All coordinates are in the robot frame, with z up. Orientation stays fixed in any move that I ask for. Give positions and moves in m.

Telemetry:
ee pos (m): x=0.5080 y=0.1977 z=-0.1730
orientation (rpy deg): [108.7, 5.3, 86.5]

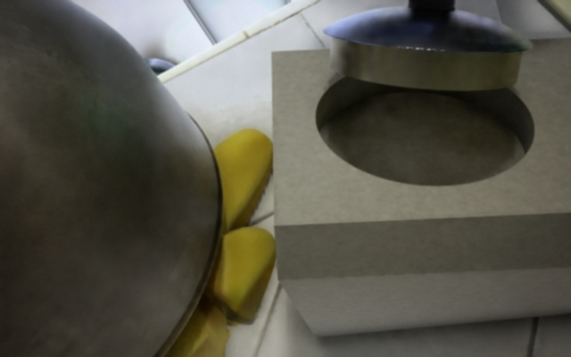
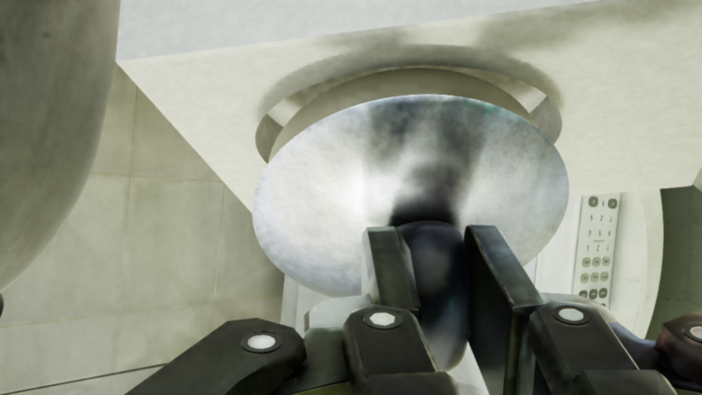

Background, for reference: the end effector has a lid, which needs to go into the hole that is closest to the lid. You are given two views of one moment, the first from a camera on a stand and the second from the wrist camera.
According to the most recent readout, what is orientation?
[108.7, 5.3, 86.5]
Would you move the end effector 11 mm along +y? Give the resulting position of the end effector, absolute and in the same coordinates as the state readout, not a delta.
x=0.5080 y=0.2087 z=-0.1730
